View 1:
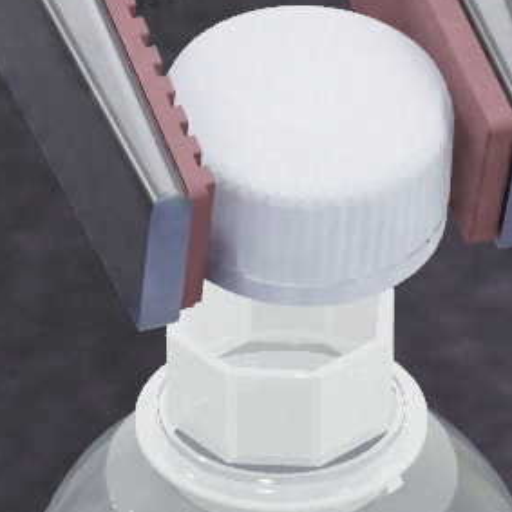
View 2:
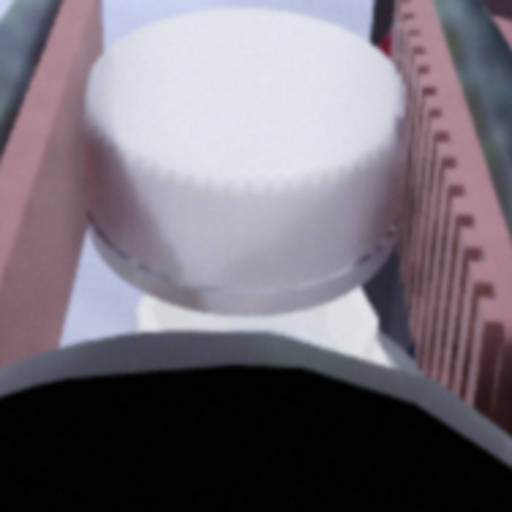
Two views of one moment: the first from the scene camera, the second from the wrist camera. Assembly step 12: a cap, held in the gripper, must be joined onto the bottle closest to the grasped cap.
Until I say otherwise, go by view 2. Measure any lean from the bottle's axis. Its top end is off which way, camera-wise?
Away from the camera.
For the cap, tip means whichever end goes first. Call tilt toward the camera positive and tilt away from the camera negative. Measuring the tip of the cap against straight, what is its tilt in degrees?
+9.7°
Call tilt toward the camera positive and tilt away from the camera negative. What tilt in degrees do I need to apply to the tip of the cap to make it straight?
-9.7°
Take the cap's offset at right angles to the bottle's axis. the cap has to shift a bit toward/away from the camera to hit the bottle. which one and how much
toward, 1.6 mm
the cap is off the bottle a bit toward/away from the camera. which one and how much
away, 1.6 mm
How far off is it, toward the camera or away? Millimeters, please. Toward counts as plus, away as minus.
-1.6 mm
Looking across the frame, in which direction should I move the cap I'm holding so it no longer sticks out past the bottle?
To the right.
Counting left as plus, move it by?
-1.7 mm
